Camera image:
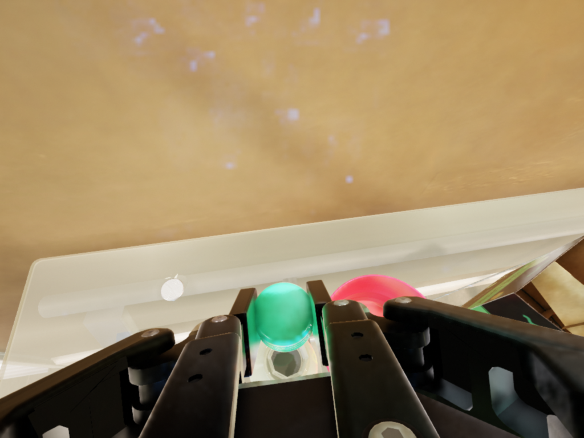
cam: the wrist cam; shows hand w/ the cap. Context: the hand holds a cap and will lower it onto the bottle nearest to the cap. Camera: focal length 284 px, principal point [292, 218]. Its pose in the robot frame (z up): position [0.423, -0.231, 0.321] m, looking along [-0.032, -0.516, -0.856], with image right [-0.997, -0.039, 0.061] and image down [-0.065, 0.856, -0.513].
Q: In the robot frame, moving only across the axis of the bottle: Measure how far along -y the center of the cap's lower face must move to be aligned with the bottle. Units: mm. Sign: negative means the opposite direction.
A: -12.4

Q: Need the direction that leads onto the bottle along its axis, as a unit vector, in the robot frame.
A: [0.00, 0.00, -1.00]

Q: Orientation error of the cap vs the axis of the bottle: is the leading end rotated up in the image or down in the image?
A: Down

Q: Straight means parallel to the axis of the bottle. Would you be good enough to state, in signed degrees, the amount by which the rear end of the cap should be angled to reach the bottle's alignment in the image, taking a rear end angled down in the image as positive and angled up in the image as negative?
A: +3°

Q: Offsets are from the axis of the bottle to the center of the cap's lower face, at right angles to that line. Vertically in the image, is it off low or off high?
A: High

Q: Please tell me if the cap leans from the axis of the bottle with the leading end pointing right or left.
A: Right

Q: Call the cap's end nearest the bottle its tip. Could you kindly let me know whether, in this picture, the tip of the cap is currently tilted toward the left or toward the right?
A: The tip is tilted toward the right.

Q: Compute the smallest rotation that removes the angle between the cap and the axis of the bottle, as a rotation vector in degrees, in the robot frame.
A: [-3, -5, 0]
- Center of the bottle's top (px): [288, 356]
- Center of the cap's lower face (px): [285, 321]
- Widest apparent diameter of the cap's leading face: 59 px
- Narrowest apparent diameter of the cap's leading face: 57 px
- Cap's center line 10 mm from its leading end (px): [283, 315]
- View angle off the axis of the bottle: 6 degrees
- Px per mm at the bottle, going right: 2.0
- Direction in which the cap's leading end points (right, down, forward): [0.03, 0.56, 0.83]

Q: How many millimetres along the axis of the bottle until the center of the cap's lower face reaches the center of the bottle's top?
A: Unclear from nearly end-on: roughly 11 to 28 mm. A side view would settle it.
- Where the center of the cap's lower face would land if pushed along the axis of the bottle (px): [283, 330]
